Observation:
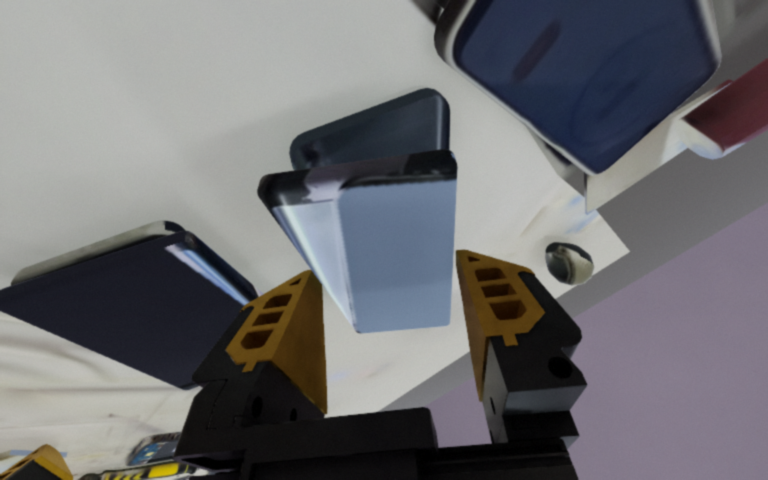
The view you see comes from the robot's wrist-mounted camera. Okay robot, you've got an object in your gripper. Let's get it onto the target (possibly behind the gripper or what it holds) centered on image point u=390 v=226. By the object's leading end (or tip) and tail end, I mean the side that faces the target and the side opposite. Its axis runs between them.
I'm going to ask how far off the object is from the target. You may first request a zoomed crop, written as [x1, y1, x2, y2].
[180, 50, 570, 440]
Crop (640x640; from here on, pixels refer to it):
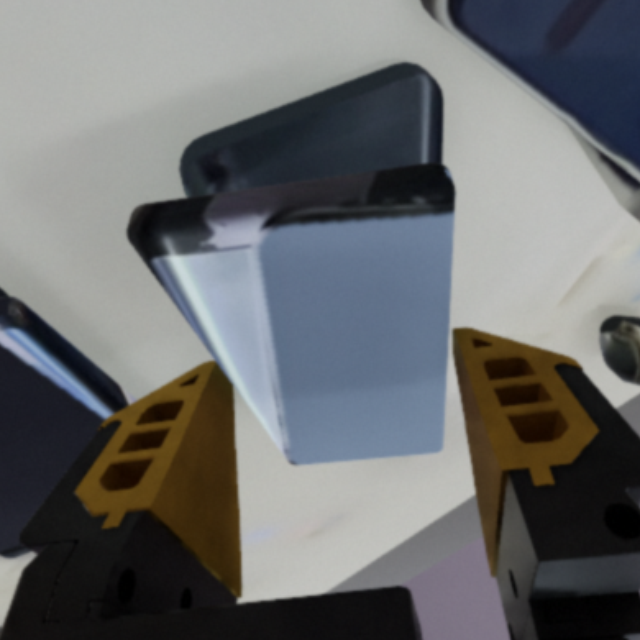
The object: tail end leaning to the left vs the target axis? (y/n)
yes
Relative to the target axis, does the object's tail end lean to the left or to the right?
left
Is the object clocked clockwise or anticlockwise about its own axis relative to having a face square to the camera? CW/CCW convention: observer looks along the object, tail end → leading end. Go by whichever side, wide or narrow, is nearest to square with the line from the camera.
anticlockwise
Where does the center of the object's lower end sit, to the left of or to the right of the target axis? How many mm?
left, 12.3 mm
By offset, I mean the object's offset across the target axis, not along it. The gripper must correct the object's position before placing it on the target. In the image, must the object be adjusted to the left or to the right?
To the right
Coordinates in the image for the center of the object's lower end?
(331, 353)
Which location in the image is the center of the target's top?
(345, 289)
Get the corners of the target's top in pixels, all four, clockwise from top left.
(165, 157), (447, 68), (439, 359), (287, 414)
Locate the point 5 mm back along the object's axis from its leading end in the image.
(331, 366)
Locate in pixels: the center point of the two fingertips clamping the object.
(337, 359)
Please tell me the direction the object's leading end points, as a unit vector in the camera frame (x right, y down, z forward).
[-0.05, -0.78, 0.62]
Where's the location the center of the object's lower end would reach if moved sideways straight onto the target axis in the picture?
(368, 340)
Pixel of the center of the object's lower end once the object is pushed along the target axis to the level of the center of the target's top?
(310, 300)
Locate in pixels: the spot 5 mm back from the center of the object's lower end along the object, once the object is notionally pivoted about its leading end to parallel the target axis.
(336, 365)
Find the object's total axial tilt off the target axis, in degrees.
15°
